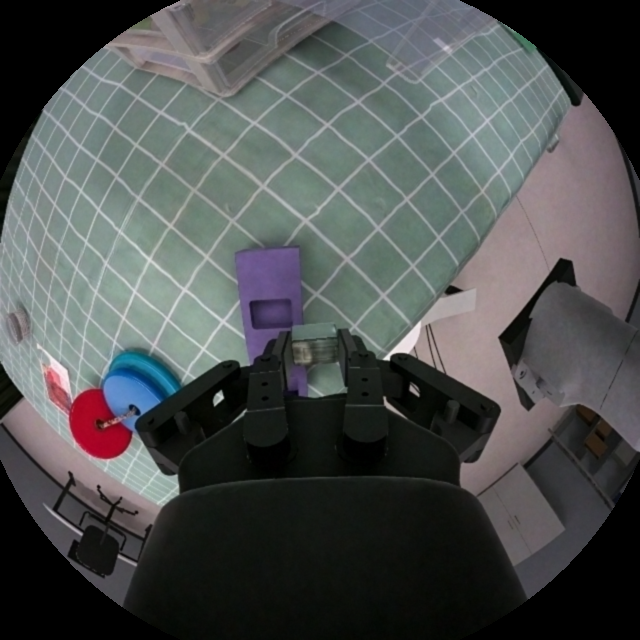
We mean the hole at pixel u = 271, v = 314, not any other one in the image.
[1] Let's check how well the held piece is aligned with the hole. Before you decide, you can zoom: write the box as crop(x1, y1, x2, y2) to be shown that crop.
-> crop(230, 200, 420, 390)
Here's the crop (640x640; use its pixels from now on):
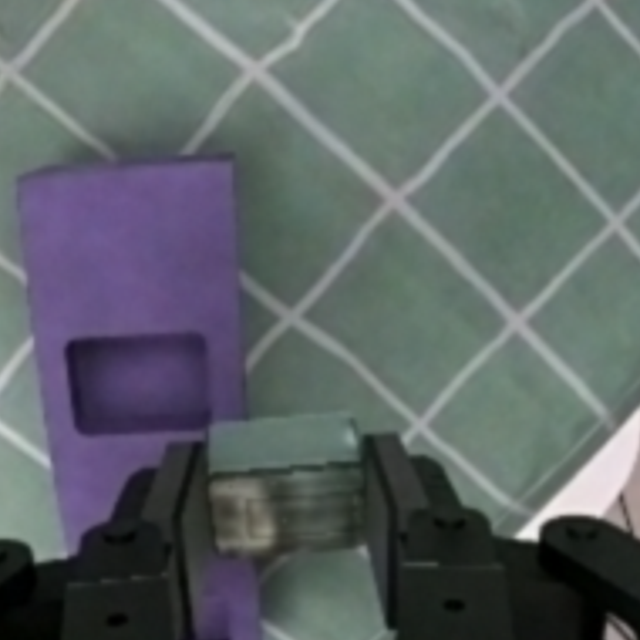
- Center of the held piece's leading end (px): (282, 458)
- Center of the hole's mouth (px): (138, 385)
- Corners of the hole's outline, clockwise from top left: (63, 339), (205, 330), (212, 429), (75, 437)
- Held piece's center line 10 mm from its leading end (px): (285, 487)
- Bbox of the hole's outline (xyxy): [63, 330, 212, 437]
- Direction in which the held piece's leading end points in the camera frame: [-0.08, -0.53, 0.84]
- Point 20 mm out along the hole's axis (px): (127, 418)
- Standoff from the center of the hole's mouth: 19.9 mm
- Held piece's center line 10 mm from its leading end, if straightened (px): (285, 479)
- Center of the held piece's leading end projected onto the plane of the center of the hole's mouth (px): (277, 422)

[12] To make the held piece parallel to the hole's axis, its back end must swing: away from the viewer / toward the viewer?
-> Toward

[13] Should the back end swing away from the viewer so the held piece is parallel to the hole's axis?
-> No

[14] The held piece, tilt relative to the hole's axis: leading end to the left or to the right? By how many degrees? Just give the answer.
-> 1.2° left

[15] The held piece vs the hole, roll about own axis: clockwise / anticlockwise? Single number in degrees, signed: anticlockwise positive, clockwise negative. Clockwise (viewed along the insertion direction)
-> +2.0

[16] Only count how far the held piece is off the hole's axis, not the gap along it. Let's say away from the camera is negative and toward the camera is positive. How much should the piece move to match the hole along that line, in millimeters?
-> +6.6 mm

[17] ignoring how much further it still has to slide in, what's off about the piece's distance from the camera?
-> it's too far
